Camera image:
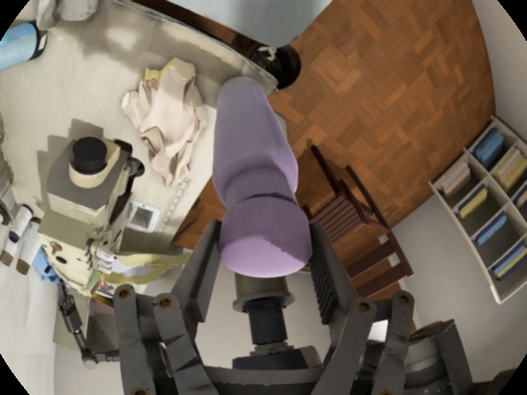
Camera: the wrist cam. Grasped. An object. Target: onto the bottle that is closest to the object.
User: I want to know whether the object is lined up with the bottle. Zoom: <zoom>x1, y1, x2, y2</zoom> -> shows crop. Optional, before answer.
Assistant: <zoom>200, 160, 330, 290</zoom>
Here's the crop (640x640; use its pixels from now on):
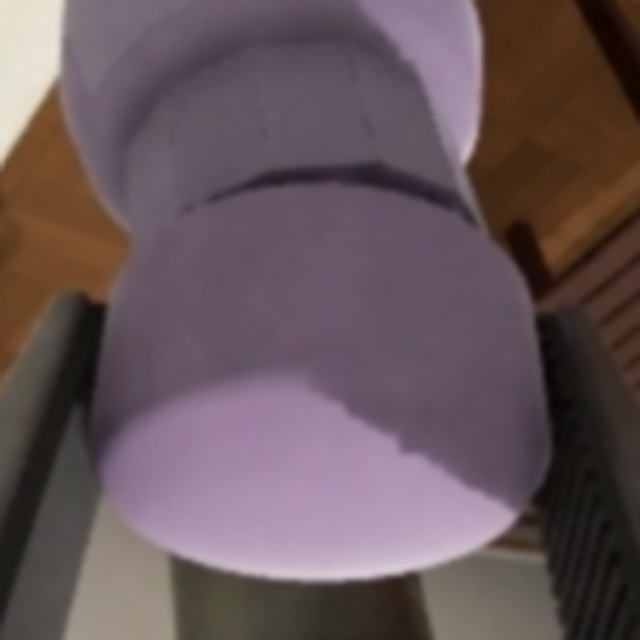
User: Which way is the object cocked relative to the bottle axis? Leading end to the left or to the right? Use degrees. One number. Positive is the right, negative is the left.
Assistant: 9
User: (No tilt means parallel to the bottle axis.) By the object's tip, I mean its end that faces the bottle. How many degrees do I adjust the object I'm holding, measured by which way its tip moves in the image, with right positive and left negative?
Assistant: -9°
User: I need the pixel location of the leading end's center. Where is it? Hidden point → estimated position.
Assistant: (319, 322)
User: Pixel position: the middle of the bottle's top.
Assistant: (313, 291)
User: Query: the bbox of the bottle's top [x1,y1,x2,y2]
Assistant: [132, 163, 488, 390]
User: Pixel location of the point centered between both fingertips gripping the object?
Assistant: (320, 352)
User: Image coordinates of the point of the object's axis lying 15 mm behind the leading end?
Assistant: (319, 419)
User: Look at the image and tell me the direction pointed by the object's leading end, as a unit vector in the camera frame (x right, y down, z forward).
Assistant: [0.01, -0.73, 0.68]
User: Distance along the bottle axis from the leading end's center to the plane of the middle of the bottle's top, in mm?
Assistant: 5.0 mm
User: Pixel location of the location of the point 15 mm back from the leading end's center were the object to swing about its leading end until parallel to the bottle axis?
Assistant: (338, 418)
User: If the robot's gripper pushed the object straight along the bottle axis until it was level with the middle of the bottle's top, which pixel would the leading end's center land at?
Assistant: (314, 292)
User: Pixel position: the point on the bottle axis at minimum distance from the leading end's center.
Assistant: (319, 321)
